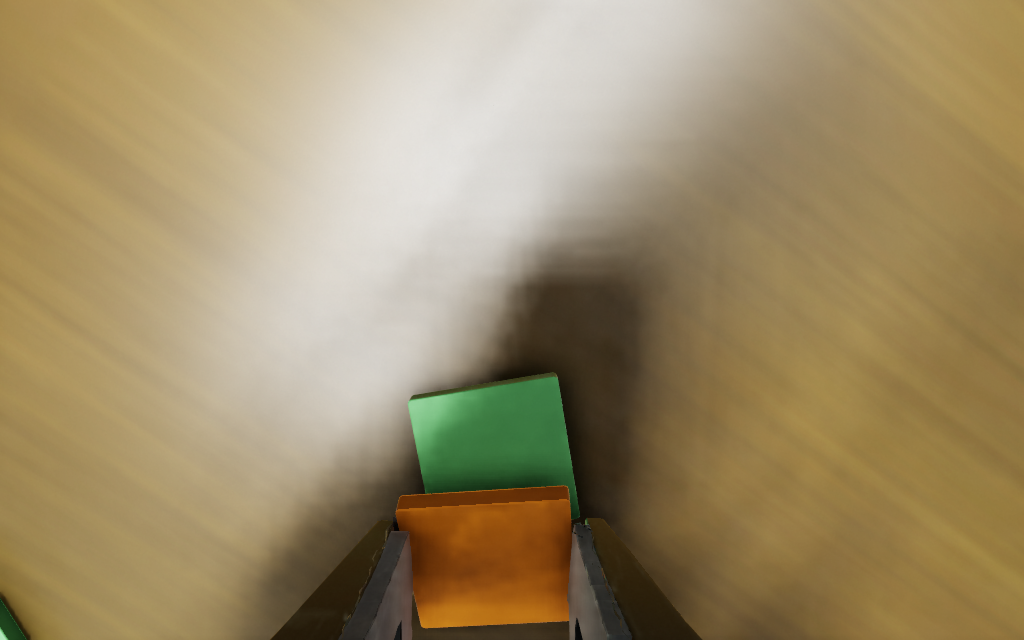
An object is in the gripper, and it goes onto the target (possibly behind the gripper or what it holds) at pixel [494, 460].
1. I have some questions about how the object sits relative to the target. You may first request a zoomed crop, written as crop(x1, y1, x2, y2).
crop(280, 240, 680, 640)
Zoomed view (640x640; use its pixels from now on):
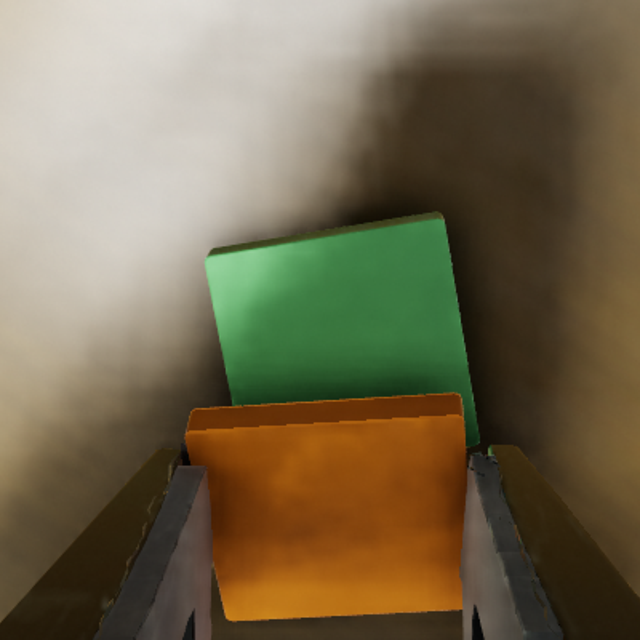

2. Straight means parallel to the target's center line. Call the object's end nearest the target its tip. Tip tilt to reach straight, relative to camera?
18° away from the camera.

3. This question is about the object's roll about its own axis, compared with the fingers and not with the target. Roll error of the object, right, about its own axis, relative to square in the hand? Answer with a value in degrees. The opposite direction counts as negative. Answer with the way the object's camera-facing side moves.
-6

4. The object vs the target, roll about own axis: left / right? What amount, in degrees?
right, 5°

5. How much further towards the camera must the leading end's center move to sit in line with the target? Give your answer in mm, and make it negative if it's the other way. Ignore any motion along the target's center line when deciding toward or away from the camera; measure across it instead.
11

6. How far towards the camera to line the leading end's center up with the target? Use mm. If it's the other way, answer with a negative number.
11
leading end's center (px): (338, 498)
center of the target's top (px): (343, 353)
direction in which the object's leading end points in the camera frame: [0.01, -0.45, 0.89]
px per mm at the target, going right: 9.8
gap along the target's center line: 9 mm
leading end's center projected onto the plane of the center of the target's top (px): (341, 454)
